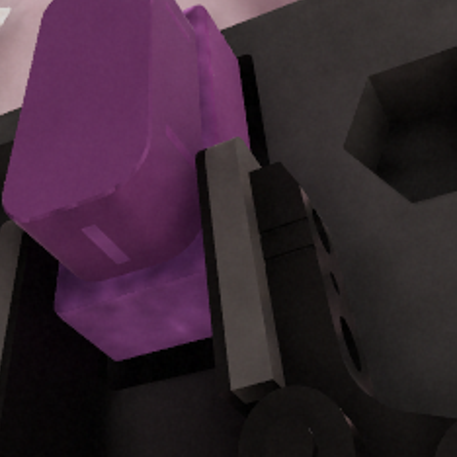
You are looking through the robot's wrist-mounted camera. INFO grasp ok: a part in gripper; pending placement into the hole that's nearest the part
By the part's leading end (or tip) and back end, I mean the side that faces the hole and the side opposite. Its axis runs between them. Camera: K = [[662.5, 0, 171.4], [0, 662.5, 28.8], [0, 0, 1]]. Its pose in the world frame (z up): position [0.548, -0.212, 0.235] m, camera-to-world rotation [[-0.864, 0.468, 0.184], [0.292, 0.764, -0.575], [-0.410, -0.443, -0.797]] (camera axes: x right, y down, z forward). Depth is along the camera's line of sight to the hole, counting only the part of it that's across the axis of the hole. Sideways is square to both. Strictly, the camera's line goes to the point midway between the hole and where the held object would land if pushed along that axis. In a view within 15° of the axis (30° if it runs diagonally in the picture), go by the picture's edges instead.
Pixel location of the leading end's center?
(183, 186)

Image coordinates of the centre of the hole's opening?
(190, 195)

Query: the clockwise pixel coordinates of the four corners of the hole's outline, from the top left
(121, 100), (251, 52), (299, 348), (105, 393)

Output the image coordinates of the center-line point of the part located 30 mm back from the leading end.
(106, 91)

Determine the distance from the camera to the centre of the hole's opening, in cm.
13.6 cm

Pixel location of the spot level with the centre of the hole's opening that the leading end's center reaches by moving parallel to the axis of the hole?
(187, 190)

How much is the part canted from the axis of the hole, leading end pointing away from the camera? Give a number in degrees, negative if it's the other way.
-2

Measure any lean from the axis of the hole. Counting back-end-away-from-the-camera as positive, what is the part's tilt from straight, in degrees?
2 degrees

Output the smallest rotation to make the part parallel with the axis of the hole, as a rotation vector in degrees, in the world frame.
[-2, 0, 0]

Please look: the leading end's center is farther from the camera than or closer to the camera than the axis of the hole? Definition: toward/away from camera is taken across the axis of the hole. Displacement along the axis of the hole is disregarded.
farther

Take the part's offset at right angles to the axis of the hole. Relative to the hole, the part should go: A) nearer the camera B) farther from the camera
A

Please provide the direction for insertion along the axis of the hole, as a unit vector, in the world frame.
[0.03, 0.31, -0.95]

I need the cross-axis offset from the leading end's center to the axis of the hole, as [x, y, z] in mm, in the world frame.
[-0.4, 1.5, 0.5]

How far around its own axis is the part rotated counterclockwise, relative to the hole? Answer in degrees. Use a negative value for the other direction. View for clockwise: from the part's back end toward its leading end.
1

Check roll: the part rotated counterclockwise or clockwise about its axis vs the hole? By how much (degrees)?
counterclockwise, 1 degree
